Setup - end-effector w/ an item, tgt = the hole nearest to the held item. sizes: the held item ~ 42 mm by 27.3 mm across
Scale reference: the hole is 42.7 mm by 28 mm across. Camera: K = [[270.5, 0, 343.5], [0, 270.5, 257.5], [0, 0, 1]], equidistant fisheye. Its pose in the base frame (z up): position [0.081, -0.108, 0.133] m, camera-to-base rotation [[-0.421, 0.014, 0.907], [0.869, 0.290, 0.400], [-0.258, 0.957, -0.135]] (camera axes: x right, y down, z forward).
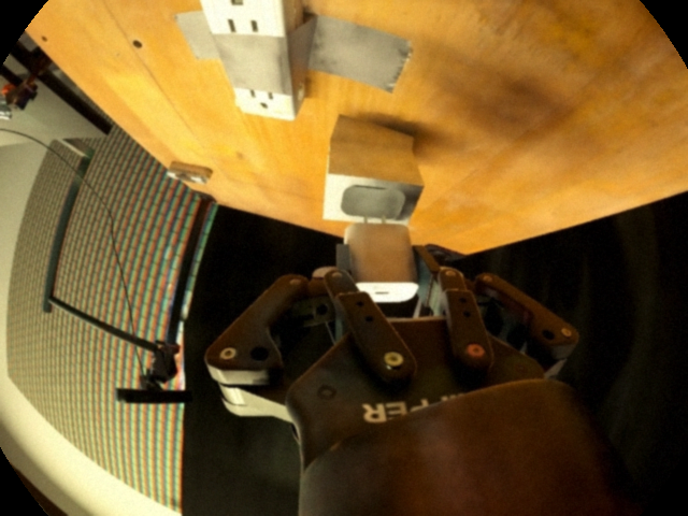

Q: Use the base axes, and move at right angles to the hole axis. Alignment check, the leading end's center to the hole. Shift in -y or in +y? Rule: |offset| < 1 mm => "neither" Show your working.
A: Move right ≈ 0.2 mm, along [-0.53, 0.78, -0.33]
Move away from the camera ≈ -9.2 mm, along [0.66, 0.63, 0.41]
y: 0.2 × 0.78 + -9.2 × 0.63 = -5.6 mm
Answer: -y

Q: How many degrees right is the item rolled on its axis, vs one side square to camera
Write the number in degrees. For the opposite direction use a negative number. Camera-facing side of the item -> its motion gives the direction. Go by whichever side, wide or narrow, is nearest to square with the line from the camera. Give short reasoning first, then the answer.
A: Across its leading end, its midline runs from (364, 216) to (384, 217)
Square to the camera, that would run from (364, 217) to (384, 215)
So it's rolled about 13° right
Answer: 13

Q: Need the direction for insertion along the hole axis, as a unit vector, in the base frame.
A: [0.53, 0.00, -0.85]

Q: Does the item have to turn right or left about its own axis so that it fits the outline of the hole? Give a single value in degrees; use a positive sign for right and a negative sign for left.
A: 4

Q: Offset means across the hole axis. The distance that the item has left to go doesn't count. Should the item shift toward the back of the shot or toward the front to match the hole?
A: Toward the front

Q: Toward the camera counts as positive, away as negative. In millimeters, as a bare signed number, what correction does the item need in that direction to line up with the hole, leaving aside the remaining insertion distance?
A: 9.2

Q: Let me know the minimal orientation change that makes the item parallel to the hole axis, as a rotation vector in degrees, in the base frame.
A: [3, -4, 2]

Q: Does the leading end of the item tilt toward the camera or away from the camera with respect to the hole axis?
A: Toward

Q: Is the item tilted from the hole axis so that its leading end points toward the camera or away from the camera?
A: Toward
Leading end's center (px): (374, 216)
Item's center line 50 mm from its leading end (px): (380, 281)
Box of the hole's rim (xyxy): [340, 185, 405, 219]
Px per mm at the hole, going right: 1.5
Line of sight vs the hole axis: 42°
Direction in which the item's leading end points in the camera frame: [-0.02, -0.85, 0.52]
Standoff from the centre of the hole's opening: 4.1 mm
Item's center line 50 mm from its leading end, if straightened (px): (380, 277)
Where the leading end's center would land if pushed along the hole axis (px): (373, 212)
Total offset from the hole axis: 9.2 mm
